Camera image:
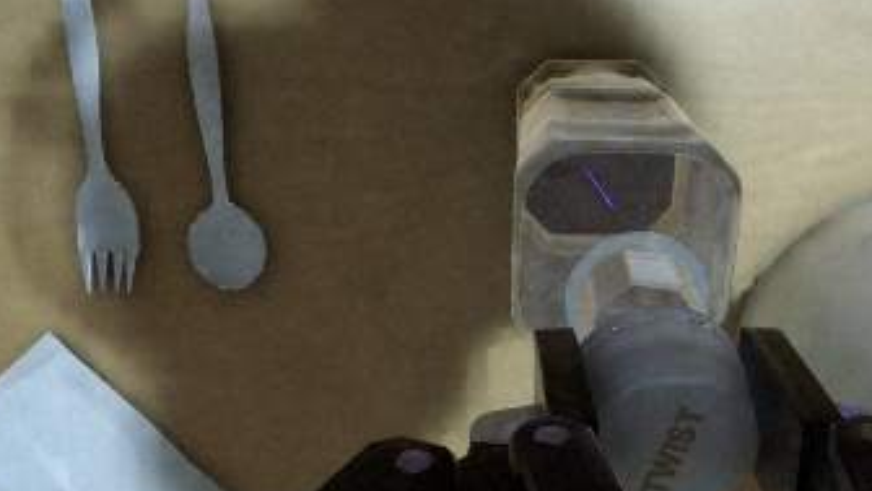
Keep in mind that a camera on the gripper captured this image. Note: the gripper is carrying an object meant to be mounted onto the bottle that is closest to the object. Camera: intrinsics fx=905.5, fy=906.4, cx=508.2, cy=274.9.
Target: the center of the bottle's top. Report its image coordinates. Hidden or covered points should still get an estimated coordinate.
[646, 337]
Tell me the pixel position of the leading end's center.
[653, 378]
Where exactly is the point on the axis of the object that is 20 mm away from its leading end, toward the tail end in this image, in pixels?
[671, 447]
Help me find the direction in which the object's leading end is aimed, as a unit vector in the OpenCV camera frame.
[-0.01, -0.48, 0.88]
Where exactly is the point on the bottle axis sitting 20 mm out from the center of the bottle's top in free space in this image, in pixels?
[658, 382]
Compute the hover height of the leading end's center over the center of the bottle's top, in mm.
18 mm
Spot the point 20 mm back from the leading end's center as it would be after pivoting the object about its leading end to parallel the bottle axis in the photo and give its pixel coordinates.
[667, 432]
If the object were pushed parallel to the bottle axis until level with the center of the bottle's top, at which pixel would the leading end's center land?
[642, 337]
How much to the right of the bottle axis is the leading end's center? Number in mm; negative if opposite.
-1
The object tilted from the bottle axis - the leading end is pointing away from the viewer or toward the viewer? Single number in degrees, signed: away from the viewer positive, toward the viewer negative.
-8.6
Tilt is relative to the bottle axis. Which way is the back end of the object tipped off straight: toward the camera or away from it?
The back end is tipped away from the camera.
